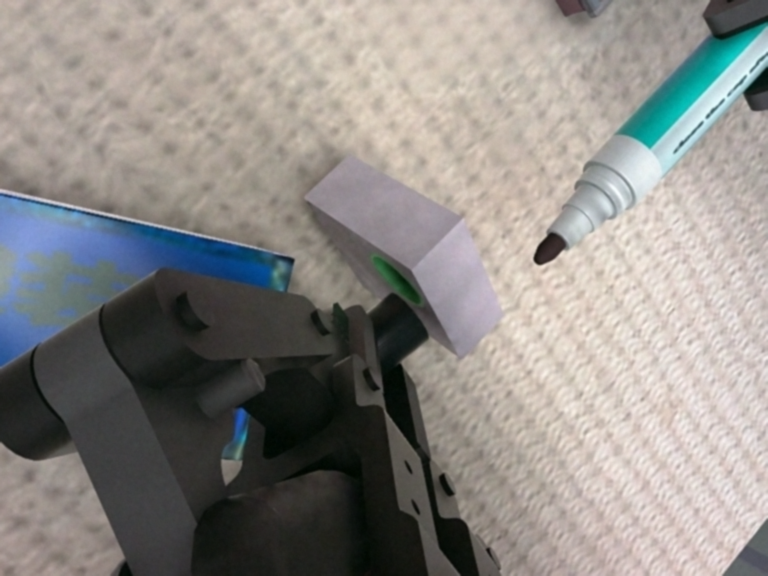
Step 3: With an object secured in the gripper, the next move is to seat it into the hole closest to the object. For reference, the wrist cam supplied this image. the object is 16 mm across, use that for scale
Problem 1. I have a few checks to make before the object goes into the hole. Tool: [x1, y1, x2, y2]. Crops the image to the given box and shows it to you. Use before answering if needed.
[360, 210, 530, 380]
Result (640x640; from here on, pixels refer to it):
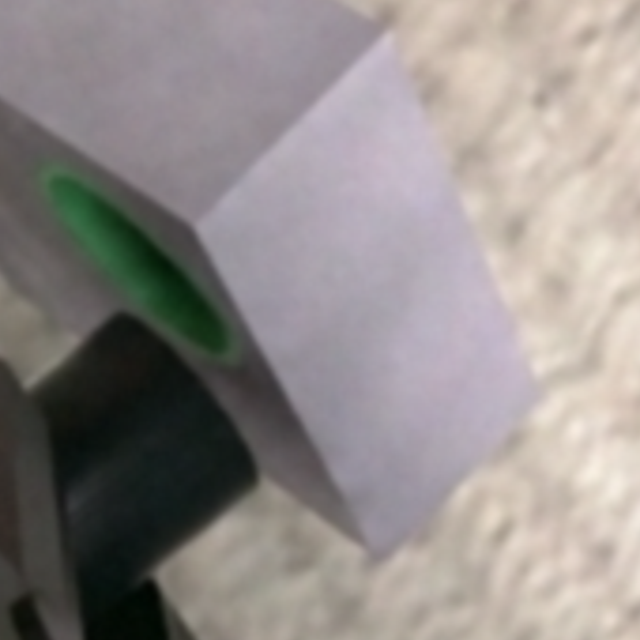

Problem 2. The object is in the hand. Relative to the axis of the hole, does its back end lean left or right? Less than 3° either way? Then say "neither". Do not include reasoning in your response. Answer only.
left

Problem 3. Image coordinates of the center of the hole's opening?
(137, 265)

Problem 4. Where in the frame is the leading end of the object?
(190, 397)

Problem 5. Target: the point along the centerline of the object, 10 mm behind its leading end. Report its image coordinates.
(80, 486)

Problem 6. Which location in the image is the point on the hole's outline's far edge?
(122, 285)

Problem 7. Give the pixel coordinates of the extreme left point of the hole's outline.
(50, 178)

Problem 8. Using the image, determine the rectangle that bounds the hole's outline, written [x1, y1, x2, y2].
[49, 175, 227, 353]

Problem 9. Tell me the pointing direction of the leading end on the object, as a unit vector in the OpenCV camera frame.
[0.77, -0.61, 0.18]

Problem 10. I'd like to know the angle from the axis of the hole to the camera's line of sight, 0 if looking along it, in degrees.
78°

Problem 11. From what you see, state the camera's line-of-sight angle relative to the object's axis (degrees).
80°

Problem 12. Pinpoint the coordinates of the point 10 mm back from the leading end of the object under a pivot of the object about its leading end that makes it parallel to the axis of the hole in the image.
(91, 498)

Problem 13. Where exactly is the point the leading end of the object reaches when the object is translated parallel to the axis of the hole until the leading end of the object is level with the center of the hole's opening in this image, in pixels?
(226, 360)
